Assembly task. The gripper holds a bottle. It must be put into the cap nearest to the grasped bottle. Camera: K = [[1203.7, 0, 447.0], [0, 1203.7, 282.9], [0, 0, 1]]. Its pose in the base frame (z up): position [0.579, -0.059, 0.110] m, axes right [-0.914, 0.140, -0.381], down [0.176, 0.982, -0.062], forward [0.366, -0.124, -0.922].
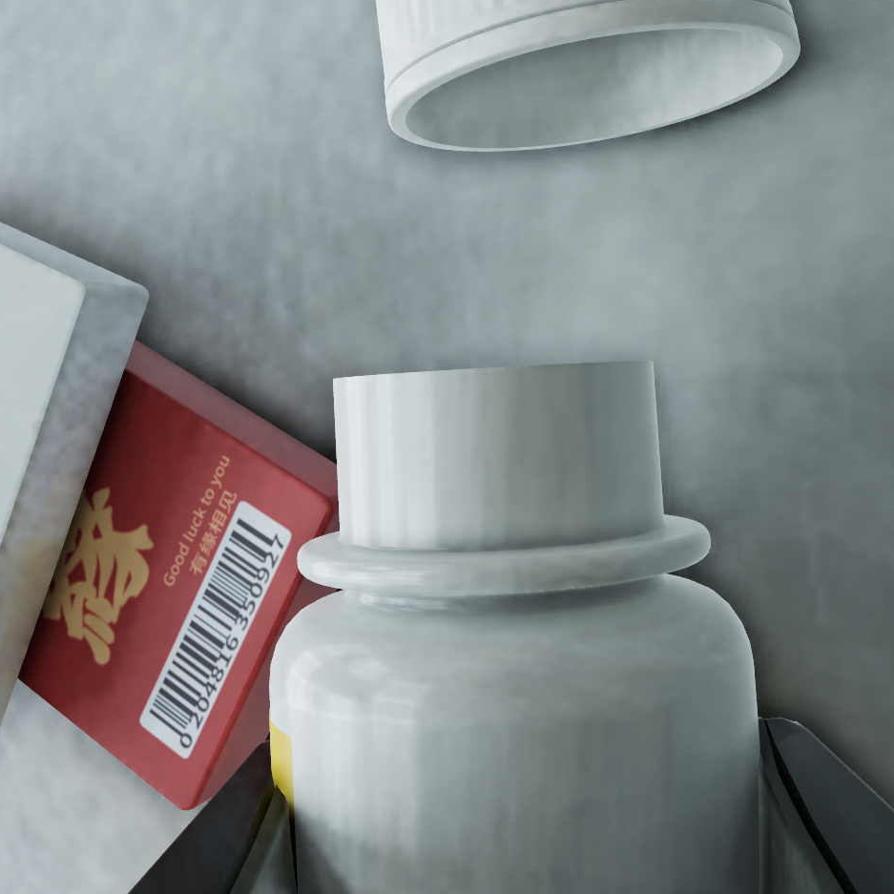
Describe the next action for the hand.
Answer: Tilt the bottle's tail end 5° right, pivoting on its leading end. Move the bottle 11 mm right. Then guide it straight in.

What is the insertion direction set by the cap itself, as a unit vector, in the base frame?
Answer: [0.00, -1.00, 0.00]

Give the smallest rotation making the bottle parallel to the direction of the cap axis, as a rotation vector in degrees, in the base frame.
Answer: [0, 0, 5]

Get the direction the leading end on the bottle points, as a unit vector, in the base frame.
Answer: [-0.09, -1.00, 0.00]

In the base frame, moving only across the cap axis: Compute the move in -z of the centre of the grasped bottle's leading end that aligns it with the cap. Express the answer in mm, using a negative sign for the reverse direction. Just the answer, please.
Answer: 3

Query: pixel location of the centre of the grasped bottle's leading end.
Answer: (492, 370)

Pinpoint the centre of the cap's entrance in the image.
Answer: (591, 96)

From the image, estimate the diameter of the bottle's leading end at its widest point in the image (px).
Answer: 320

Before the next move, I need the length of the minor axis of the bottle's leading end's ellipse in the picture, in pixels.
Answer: 5

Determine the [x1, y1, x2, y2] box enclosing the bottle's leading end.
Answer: [333, 360, 652, 379]

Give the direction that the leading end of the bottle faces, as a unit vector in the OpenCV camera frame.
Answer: [-0.05, -0.99, 0.09]

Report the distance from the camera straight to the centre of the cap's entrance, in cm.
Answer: 9.7 cm

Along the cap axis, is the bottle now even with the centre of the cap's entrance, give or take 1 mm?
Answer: No

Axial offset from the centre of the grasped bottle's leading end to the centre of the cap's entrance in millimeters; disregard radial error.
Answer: 20 mm

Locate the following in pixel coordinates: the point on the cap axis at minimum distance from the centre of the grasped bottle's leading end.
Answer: (632, 350)

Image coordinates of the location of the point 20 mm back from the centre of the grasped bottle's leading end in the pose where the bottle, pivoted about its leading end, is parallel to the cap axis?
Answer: (530, 631)

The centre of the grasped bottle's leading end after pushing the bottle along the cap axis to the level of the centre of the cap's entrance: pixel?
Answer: (455, 118)
